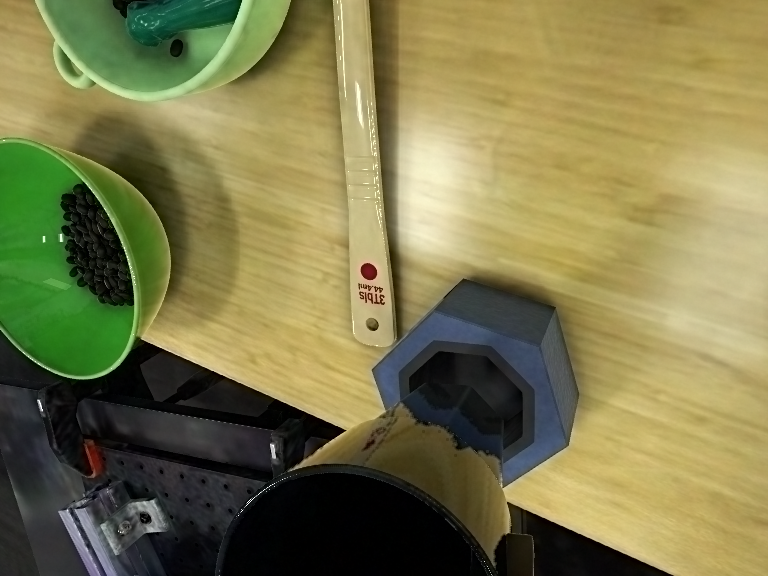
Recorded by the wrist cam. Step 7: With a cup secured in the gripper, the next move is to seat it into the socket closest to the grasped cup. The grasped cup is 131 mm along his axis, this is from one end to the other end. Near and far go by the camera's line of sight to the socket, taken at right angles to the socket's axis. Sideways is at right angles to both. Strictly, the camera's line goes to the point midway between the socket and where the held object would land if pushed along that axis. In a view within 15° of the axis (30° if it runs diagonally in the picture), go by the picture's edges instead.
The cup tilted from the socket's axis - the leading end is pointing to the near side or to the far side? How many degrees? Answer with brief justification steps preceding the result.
Leading end at [447, 437]
50 mm back along its center line: [424, 482]
If it were straight, that would be at [408, 507]
The difference has a component of 26.1 px to the near side
At about 1.96 px/mm, that's 26.1 / 1.96 = 13.3 mm
Its rear end leans asin(13.3 / 50) = 15° that way, so its leading end points to the far side
Answer: Far side, 15°
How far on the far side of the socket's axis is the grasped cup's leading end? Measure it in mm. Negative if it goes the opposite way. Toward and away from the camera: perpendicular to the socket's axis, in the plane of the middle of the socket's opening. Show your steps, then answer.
Leading end at [447, 437], socket at [464, 406]
Gap along the axis ≈ 29.4 mm
Pushed straight in, it lands at [465, 406]
Its miss has a component of 0.6 px to the near side
Scale that way ≈ 1.64 px/mm
Offset = 0.6 / 1.64 = 0.4 mm
Answer: -0.4
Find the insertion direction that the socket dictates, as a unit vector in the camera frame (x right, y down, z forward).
[0.40, -0.31, 0.86]
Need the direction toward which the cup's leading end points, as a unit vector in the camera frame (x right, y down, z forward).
[0.29, -0.08, 0.95]
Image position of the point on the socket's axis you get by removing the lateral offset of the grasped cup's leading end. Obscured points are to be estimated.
[446, 437]
